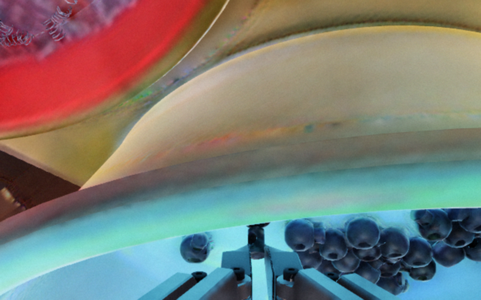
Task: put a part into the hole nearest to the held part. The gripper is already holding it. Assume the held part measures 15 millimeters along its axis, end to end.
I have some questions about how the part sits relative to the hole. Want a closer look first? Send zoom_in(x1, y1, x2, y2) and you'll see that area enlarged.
zoom_in(230, 170, 330, 270)
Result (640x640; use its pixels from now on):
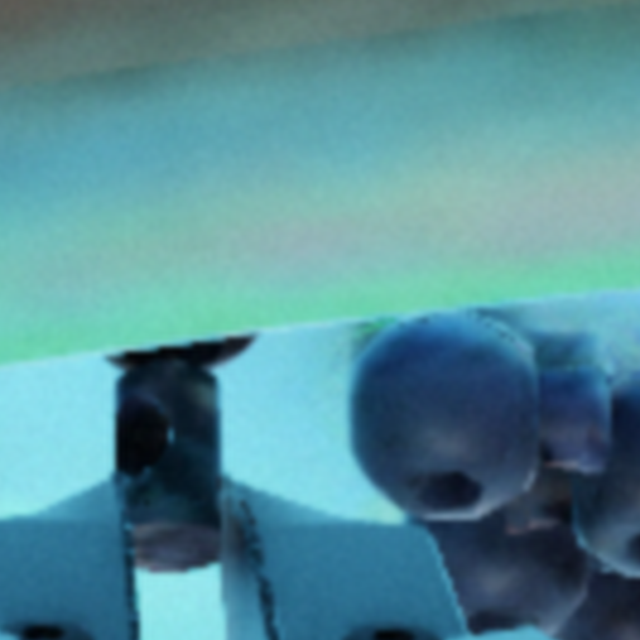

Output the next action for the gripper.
It's lined up and straight, so push it straight in.
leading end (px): (166, 362)
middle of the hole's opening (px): (169, 342)
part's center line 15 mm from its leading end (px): (170, 543)
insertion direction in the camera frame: [0.01, -0.80, 0.60]
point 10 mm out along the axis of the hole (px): (171, 460)
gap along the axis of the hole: 1.6 mm
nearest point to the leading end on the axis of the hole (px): (169, 361)
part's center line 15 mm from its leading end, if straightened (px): (168, 542)
